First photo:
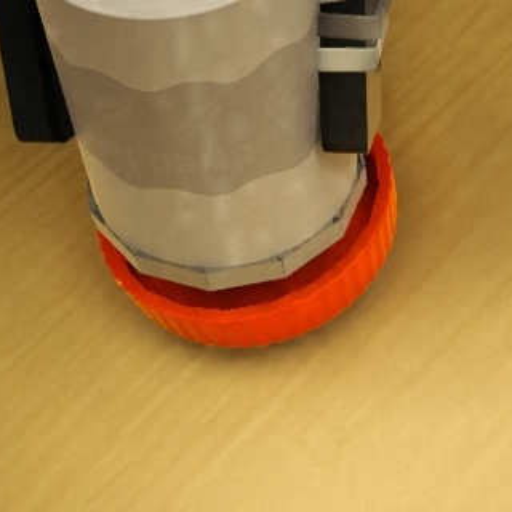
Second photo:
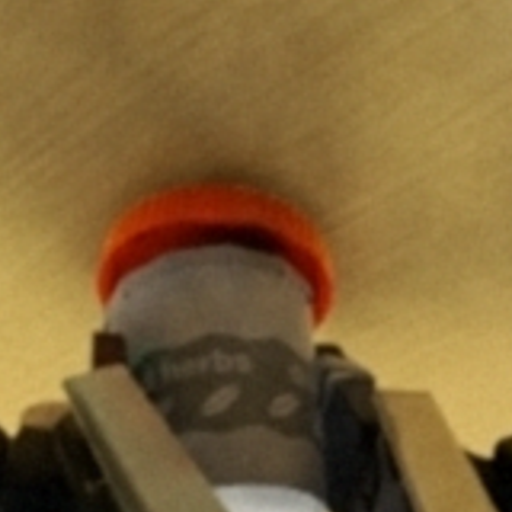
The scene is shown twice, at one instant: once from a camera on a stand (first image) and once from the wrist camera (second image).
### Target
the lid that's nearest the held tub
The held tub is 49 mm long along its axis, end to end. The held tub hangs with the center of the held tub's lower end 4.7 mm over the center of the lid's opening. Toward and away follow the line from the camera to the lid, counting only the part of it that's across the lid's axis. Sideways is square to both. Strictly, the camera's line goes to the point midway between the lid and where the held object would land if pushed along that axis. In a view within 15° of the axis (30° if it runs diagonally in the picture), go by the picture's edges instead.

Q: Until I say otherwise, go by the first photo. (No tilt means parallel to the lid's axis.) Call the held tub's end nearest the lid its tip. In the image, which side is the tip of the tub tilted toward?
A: Left

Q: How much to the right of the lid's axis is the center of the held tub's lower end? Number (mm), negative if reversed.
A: -1

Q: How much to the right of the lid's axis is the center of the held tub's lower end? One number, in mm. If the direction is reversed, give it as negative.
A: -1
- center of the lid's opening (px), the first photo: (243, 192)
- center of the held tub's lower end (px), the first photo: (229, 178)
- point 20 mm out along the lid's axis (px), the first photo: (206, 112)
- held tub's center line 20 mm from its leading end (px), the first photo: (208, 90)
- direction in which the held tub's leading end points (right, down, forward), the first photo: [-0.01, 0.50, 0.86]
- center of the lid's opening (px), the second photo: (214, 297)
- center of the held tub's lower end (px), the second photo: (209, 316)
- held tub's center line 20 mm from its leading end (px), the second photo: (217, 395)
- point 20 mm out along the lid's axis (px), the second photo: (209, 375)
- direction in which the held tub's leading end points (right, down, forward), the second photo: [0.01, -0.75, 0.66]
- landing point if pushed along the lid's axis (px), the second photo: (210, 299)
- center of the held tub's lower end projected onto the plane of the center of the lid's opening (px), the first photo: (238, 196)
